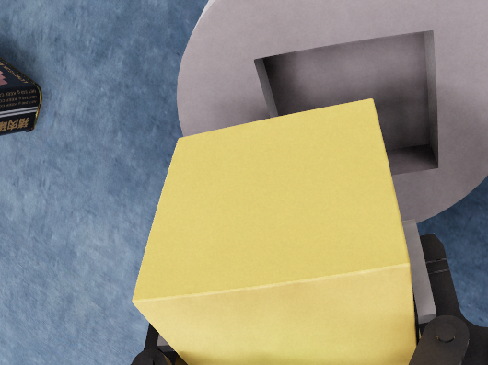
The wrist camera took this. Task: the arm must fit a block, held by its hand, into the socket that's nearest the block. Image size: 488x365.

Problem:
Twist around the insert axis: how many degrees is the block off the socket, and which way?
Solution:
2°, counterclockwise

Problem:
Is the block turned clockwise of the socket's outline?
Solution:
No.

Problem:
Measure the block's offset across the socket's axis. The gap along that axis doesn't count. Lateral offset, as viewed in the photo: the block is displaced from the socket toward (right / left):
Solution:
Left

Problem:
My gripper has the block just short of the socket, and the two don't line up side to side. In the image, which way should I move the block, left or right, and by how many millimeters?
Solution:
Right, 26.1 mm

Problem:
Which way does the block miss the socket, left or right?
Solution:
left

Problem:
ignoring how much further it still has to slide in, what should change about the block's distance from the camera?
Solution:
make it closer

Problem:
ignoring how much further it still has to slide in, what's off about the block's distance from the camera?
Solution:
it's too far

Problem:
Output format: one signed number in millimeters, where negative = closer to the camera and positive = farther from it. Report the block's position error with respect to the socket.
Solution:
10.3
